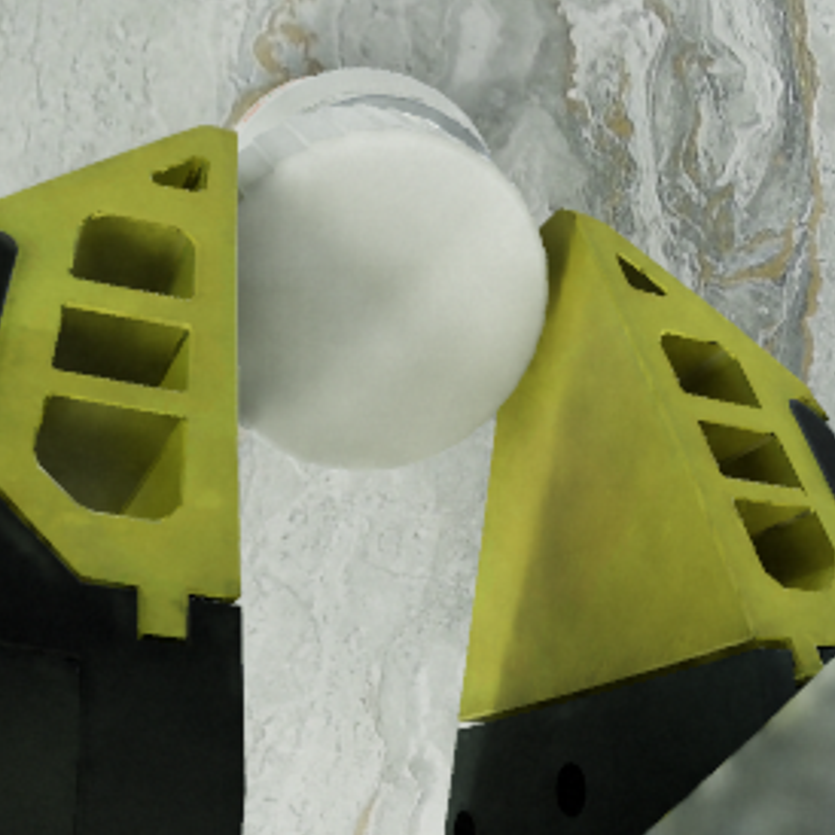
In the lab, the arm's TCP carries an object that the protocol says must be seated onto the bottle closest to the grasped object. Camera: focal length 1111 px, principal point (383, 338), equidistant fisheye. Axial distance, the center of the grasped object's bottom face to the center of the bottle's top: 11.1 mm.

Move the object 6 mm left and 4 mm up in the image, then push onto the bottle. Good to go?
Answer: Not yet. That move goes the wrong way. Tilt the object's back end 7° left and 7° up in the image, pivoting on its leading end. Move the object 6 mm right and 4 mm up in the image. Then push it straight on.
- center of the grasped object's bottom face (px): (349, 271)
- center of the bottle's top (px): (380, 228)
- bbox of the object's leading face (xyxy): [181, 105, 506, 424]
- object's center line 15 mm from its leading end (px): (381, 309)
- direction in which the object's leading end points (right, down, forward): [-0.27, -0.34, 0.90]
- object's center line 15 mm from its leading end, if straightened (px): (364, 292)
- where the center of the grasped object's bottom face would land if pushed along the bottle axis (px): (339, 258)
